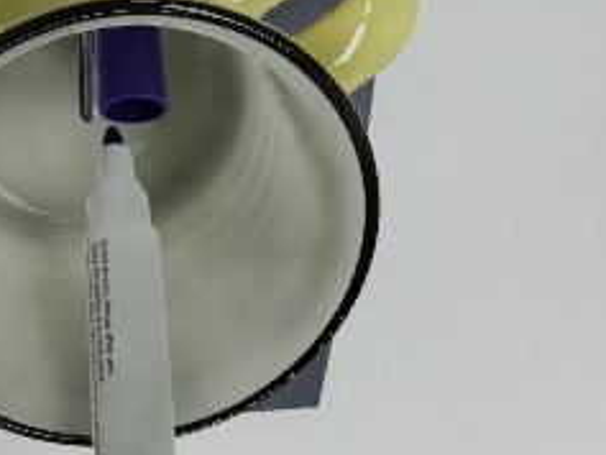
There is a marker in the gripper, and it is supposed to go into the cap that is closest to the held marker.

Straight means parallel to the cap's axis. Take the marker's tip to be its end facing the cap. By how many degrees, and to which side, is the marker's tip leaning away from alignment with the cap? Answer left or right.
2 degrees, left

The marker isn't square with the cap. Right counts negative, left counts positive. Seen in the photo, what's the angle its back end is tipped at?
-2°

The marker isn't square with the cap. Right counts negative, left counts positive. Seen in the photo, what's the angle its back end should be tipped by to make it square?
2°

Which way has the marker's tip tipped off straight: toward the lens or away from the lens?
Away from the lens, by 15°.

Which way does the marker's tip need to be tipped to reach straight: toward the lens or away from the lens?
Toward the lens, by 15°.

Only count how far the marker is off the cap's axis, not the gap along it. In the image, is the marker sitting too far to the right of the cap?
No

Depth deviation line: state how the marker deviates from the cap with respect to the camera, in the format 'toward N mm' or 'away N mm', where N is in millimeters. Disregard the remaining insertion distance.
toward 3.0 mm

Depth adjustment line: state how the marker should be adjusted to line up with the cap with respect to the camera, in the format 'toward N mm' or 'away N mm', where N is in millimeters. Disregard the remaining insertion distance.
away 3.0 mm
